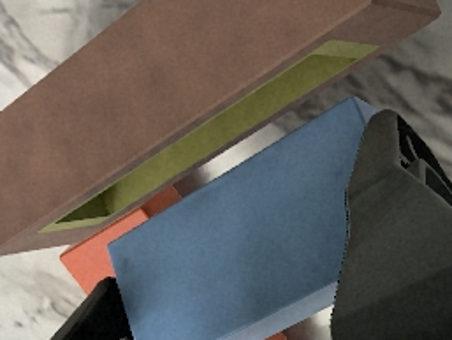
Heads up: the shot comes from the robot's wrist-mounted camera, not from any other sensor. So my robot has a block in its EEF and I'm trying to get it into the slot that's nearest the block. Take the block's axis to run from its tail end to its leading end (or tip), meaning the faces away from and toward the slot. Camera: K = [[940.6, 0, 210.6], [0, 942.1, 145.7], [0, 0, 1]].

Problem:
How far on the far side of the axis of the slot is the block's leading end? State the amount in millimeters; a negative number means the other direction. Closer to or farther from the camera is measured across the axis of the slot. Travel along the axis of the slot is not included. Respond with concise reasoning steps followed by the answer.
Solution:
Leading end at (239, 180), slot at (197, 145)
Gap along the axis ≈ 4.5 mm
Pushed straight in, it lands at (230, 159)
Its miss has a component of 26.1 px further from the camera
Scale that way ≈ 1.24 px/mm
Offset = 26.1 / 1.24 = 21.0 mm
Final answer: 21.0

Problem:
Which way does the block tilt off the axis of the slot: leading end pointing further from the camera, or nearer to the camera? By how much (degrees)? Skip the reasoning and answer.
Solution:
further, 11°

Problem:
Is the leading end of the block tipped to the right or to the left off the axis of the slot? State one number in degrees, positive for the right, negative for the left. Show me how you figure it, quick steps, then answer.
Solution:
Leading end at (239, 180)
20 mm back along its center line: (274, 274)
If it were straight, that would be at (282, 275)
The difference has a component of 6.6 px to the left
At about 5.33 px/mm, that's 6.6 / 5.33 = 1.2 mm
Its tail end leans asin(1.2 / 20) = 3° that way, so its leading end points to the right
Final answer: 3

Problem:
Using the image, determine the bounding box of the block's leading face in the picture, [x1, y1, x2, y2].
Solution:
[104, 93, 385, 251]

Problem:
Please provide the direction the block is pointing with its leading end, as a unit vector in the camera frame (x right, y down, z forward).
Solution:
[-0.31, -0.86, 0.41]
